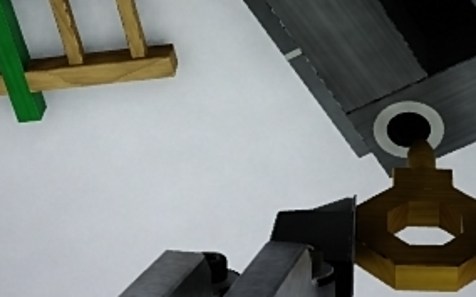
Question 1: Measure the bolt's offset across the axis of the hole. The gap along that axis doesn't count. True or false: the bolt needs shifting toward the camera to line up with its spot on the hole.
True

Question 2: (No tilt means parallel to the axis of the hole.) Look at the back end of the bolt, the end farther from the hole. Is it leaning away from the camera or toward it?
Toward it

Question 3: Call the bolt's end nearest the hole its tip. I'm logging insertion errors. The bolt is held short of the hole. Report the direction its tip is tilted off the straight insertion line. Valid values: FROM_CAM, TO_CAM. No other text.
FROM_CAM

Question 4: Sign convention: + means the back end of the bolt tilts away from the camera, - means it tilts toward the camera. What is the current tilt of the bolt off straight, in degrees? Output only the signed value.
-7

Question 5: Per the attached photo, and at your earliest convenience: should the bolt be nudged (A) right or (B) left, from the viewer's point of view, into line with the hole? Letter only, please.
B

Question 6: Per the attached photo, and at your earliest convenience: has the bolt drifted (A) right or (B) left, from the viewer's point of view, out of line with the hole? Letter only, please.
A

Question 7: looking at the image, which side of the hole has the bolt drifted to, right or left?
right
